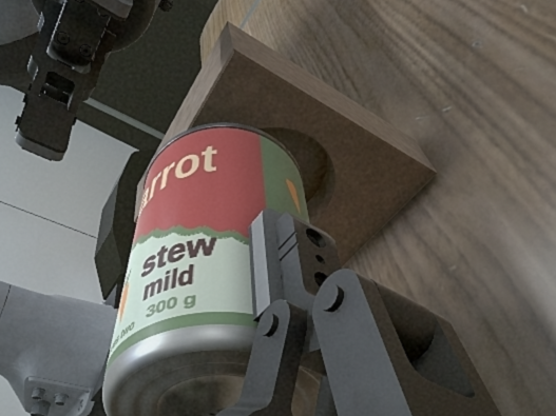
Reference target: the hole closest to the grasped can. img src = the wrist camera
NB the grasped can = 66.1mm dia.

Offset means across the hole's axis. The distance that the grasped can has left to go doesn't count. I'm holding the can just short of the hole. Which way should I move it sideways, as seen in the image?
Right.
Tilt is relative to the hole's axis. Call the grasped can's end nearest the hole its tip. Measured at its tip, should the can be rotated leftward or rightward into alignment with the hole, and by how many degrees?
Leftward, 4°
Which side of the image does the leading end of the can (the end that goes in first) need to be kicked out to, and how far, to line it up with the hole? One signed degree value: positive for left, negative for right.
4°
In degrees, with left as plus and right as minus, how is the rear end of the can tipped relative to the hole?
+4°
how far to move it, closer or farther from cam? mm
farther, 23.9 mm
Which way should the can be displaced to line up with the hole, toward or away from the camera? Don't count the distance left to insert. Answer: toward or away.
away
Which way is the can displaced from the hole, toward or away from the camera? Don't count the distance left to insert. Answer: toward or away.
toward
